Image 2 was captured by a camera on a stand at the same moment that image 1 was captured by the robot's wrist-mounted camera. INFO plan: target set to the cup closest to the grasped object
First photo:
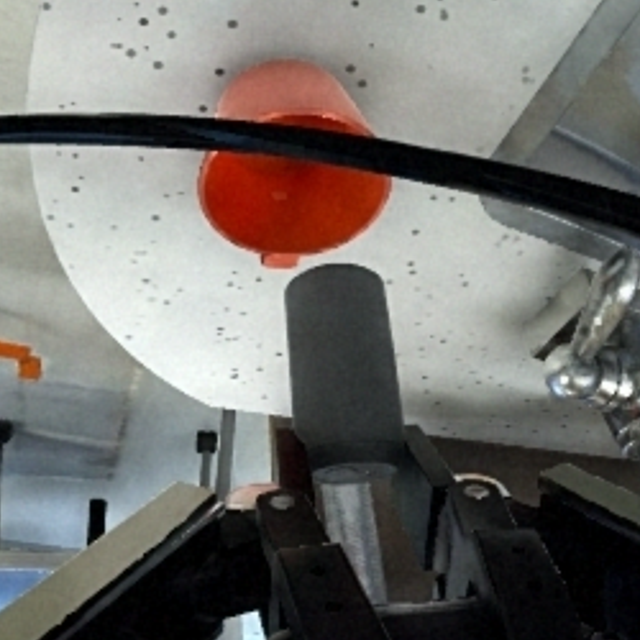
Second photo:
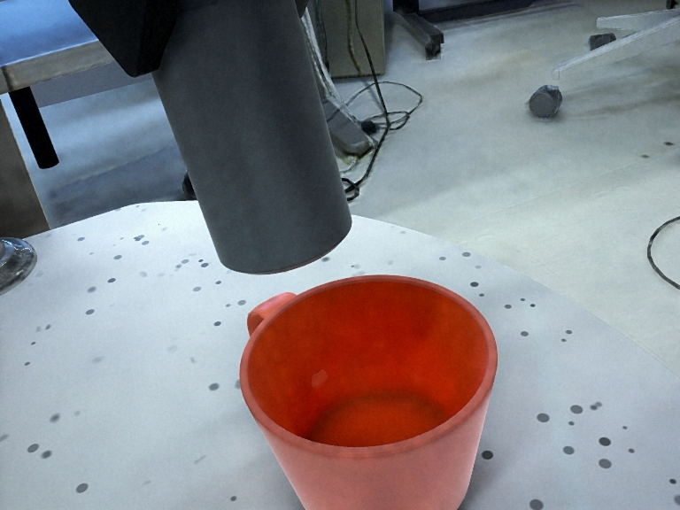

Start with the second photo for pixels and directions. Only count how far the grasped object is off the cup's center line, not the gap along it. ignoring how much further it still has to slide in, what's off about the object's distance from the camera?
it's too far

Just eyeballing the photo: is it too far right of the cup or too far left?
It's too far left.

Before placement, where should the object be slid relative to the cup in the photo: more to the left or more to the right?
It should be slid more to the right.

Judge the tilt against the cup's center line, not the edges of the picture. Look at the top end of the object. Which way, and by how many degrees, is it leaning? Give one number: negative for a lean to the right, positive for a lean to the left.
+6°

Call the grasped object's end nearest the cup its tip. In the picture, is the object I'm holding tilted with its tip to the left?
No

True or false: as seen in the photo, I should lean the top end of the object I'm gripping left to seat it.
False

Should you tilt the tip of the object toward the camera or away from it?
away

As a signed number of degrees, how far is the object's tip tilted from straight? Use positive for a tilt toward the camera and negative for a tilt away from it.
+9°
